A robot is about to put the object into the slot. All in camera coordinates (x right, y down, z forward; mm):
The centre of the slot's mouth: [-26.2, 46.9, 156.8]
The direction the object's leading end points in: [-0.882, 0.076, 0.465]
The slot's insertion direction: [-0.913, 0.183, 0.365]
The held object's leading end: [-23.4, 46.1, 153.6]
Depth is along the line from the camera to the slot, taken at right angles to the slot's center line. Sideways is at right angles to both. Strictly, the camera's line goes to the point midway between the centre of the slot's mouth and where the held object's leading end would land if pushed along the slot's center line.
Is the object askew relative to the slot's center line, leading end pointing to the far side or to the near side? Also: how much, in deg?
5° to the far side

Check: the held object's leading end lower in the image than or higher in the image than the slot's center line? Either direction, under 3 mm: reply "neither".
neither

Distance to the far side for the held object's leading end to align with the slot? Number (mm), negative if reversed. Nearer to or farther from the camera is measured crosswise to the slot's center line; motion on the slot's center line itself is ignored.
1.9

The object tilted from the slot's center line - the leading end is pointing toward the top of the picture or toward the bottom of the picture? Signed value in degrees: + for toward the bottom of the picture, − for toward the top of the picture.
-7
